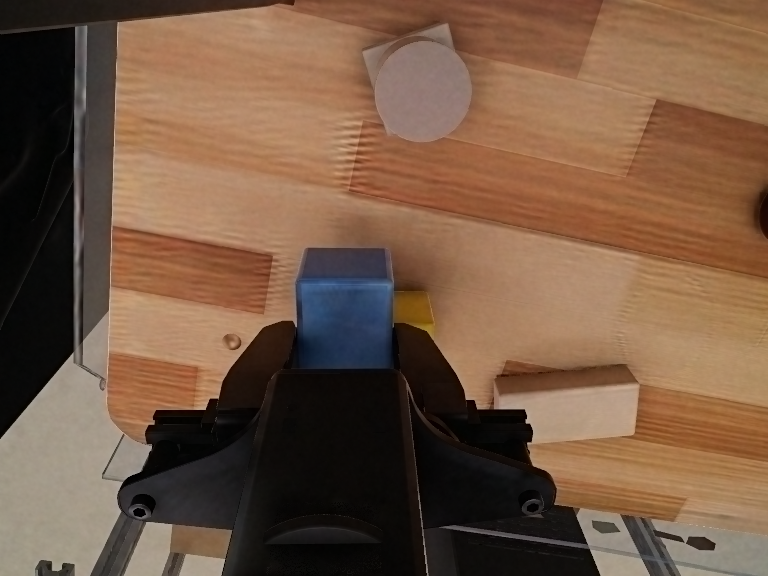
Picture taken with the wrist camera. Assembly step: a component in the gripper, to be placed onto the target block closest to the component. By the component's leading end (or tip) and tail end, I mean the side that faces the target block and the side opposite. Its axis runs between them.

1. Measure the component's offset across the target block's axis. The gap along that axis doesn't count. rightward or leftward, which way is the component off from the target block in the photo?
leftward

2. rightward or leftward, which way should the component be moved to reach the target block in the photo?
rightward

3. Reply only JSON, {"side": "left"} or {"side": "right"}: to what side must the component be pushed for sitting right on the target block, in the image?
{"side": "right"}

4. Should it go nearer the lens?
No

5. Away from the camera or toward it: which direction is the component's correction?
Away from the camera.
